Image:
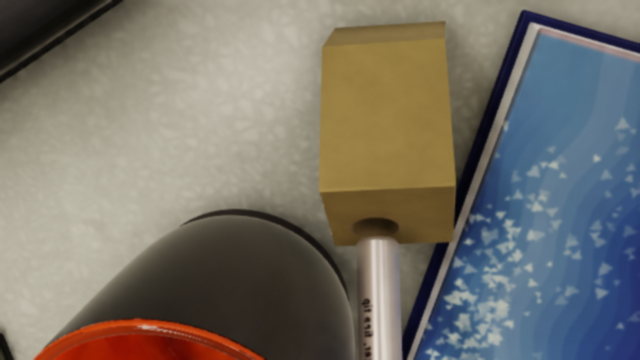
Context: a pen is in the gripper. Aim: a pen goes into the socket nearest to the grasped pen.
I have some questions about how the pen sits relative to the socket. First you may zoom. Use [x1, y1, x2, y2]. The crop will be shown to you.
[300, 180, 480, 360]
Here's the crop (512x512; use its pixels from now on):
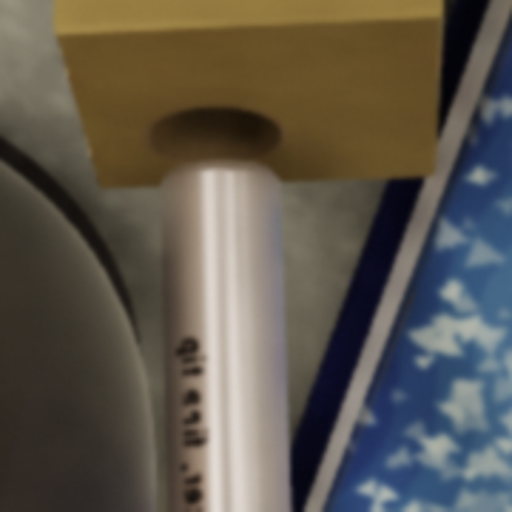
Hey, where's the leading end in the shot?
[220, 172]
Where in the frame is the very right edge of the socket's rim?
[281, 135]
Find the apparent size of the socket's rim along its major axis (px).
134
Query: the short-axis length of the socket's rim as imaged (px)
57
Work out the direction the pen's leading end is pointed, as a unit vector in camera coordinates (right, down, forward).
[0.00, -0.95, 0.32]
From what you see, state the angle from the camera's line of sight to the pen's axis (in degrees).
76
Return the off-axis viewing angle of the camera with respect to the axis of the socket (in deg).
65
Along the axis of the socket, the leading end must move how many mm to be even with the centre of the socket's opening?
3.4 mm
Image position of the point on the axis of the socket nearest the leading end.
[215, 170]
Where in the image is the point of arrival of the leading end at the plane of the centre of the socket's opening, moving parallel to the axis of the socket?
[219, 137]
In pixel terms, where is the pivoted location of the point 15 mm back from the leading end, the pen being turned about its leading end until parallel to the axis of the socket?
[223, 328]
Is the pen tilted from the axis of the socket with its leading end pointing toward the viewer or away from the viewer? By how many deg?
10° toward
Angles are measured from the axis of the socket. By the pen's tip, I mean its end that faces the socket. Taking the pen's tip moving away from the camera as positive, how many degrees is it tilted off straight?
-10°
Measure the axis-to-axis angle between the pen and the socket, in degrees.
10
